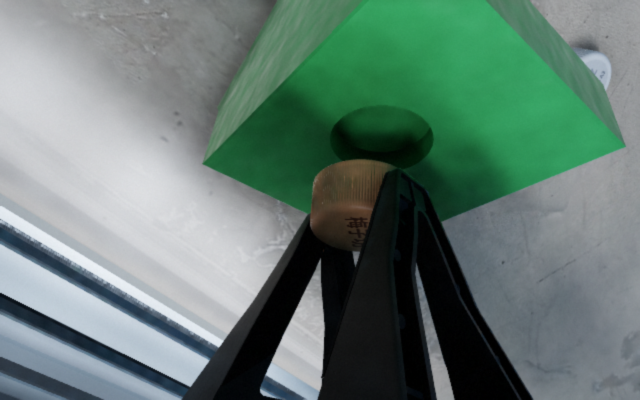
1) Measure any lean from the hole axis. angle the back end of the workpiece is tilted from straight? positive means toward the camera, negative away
-2°
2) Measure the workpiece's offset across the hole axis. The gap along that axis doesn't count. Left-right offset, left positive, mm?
5 mm
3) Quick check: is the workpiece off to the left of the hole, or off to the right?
It's off to the left.
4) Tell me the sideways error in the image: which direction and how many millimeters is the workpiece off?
Left, 5 mm
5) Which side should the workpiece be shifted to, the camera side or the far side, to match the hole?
The camera side, 4 mm.
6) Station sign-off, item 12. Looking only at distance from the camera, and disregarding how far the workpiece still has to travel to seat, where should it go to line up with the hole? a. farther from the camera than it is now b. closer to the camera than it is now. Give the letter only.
b
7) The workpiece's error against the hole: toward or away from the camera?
Away
